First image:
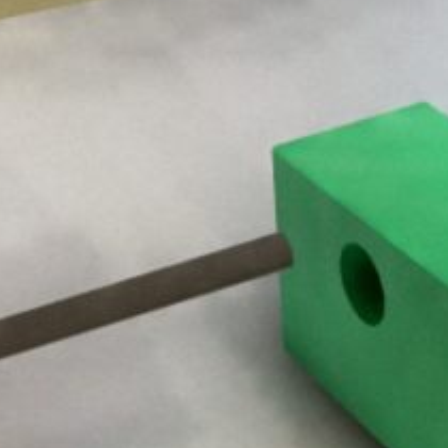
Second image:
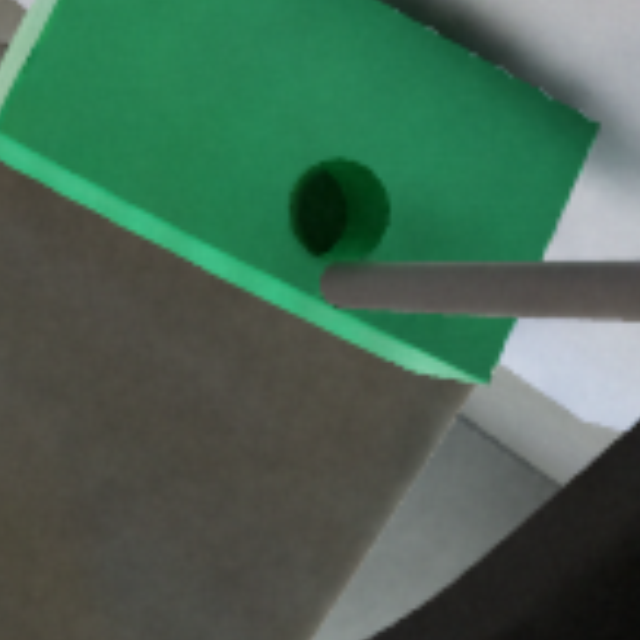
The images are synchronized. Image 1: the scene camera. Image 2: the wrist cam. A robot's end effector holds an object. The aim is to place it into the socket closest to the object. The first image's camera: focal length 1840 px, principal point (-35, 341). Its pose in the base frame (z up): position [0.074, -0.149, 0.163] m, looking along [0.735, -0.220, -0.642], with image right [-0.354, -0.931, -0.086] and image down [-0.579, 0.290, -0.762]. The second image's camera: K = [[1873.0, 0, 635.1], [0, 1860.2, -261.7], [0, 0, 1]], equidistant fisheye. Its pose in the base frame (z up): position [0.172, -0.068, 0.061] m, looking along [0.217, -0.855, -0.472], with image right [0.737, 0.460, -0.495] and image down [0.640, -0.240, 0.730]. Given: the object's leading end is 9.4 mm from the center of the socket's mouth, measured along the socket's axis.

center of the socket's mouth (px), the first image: (361, 284)
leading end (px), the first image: (285, 249)
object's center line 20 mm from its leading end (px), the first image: (120, 301)
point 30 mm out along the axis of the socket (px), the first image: (127, 359)
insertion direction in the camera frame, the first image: [0.93, -0.29, 0.22]
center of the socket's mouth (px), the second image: (339, 210)
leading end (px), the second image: (341, 284)
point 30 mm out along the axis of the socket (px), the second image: (456, 207)
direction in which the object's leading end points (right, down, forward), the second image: [-0.55, 0.24, 0.80]
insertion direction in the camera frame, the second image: [-0.46, 0.24, 0.85]
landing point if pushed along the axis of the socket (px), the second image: (310, 281)
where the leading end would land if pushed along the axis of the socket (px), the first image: (358, 226)
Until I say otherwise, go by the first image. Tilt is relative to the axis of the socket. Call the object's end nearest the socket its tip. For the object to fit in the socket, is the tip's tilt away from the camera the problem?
No
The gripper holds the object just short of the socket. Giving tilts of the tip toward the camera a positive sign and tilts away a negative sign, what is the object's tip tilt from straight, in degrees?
+6°
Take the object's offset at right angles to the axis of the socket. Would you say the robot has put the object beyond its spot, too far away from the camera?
No
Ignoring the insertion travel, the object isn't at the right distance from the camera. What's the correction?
Move it farther from the camera.
